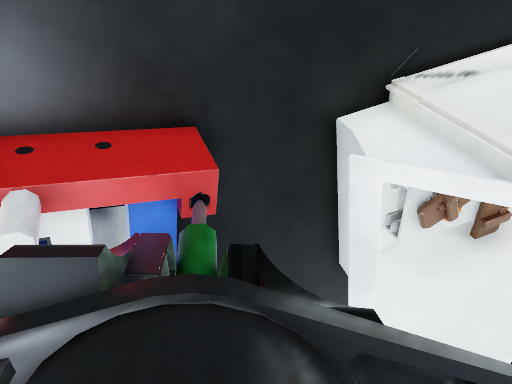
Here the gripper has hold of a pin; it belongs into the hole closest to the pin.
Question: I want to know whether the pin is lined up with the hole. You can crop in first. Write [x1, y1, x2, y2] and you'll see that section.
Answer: [160, 160, 260, 260]
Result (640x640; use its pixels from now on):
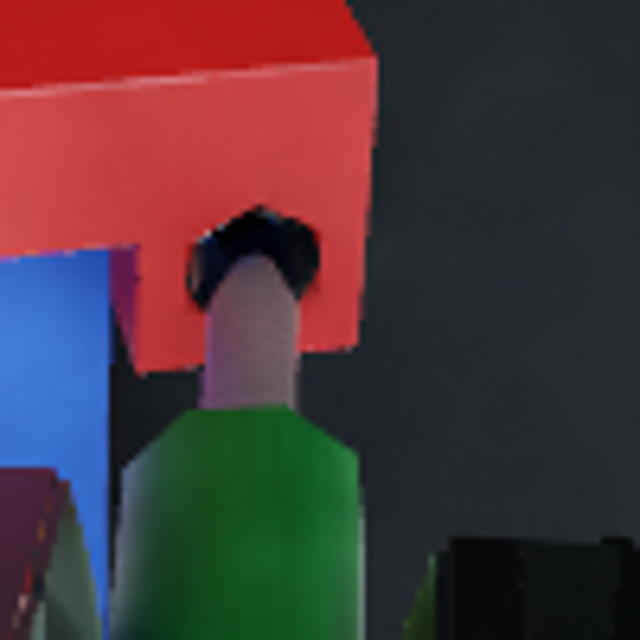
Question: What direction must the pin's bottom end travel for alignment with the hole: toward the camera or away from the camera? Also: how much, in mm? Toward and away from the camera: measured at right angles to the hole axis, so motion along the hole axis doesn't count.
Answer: away, 0.1 mm
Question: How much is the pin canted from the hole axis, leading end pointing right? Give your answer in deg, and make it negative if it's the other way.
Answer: 14.2
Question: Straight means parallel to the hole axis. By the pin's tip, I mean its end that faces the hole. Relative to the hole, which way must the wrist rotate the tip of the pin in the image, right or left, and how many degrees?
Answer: Left, 14.2 degrees
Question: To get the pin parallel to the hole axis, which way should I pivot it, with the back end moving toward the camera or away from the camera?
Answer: away
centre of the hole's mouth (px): (253, 269)
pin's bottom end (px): (255, 270)
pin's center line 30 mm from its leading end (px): (242, 554)
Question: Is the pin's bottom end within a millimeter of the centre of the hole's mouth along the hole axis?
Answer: yes
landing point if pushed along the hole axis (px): (253, 267)
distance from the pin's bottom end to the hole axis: 0.2 mm
